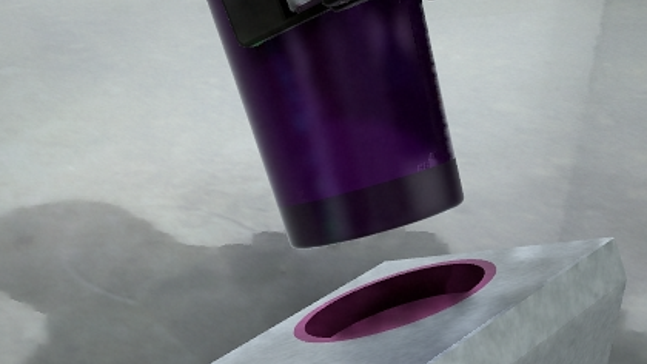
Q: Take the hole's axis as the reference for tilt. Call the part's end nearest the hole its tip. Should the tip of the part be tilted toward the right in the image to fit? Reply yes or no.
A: yes
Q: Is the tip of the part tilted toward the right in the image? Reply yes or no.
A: no
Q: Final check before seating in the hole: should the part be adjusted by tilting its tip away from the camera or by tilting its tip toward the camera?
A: It should be adjusted by tilting its tip 5.7° away from the camera.
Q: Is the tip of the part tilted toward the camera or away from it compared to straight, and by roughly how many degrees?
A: Toward the camera, 5.7°
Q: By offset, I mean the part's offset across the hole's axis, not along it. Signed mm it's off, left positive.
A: -3.2 mm
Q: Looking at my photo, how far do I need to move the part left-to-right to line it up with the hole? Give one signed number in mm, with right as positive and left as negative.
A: -3.2 mm
